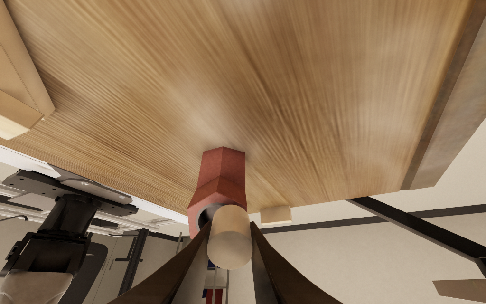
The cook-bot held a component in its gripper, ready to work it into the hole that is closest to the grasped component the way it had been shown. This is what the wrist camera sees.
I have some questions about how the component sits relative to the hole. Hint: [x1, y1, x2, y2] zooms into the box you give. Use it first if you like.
[160, 140, 290, 270]
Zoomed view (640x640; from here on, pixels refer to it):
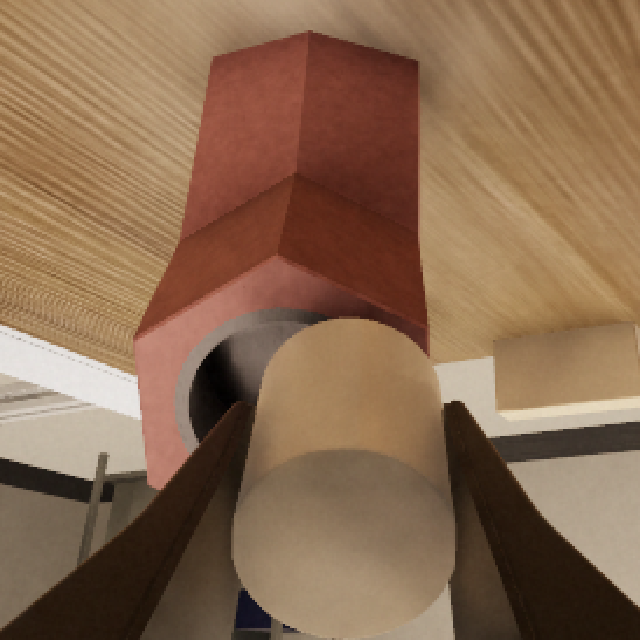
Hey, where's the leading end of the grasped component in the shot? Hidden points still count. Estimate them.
(351, 398)
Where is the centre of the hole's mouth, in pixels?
(286, 409)
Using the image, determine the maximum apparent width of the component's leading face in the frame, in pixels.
181 px
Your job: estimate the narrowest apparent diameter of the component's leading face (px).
159 px
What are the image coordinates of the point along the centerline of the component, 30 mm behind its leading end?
(344, 545)
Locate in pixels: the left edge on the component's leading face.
(259, 391)
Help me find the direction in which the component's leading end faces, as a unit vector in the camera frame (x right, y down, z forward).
[-0.03, -0.25, 0.97]
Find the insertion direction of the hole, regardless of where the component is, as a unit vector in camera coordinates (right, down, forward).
[-0.04, -0.24, 0.97]
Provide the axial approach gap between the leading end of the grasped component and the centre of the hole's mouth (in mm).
7 mm
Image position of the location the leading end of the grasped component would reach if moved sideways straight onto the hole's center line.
(281, 437)
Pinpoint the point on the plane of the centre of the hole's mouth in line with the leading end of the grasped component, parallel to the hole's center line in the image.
(352, 372)
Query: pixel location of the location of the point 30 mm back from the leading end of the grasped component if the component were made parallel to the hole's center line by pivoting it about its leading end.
(346, 543)
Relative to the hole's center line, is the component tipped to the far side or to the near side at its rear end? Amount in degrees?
far side, 0.4 deg
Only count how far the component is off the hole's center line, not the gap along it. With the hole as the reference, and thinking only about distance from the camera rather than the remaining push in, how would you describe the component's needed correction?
Further from the camera
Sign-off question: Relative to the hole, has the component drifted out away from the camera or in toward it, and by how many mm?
In toward the camera, 8 mm
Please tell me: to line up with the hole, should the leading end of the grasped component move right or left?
left
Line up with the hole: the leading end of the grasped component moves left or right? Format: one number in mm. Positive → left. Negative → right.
11
